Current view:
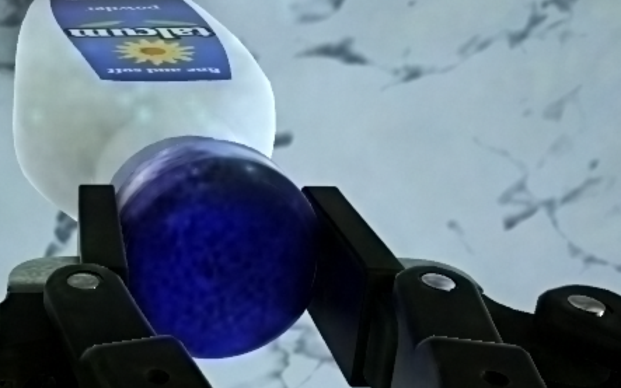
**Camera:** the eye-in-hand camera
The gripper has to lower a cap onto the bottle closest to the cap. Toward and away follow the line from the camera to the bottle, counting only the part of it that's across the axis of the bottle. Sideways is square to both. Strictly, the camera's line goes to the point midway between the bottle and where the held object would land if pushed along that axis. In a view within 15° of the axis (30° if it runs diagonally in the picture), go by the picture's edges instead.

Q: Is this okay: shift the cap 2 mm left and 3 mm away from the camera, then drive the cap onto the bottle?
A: No. Tilt the cap's back end 7.9° away from the camera, pivoting on its leading end. Then make that move, and push it straight on.
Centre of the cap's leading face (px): (203, 234)
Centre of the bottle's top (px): (182, 212)
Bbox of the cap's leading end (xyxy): [104, 139, 303, 323]
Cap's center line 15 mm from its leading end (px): (218, 264)
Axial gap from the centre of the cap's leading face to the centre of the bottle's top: 16 mm
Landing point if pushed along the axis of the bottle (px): (186, 199)
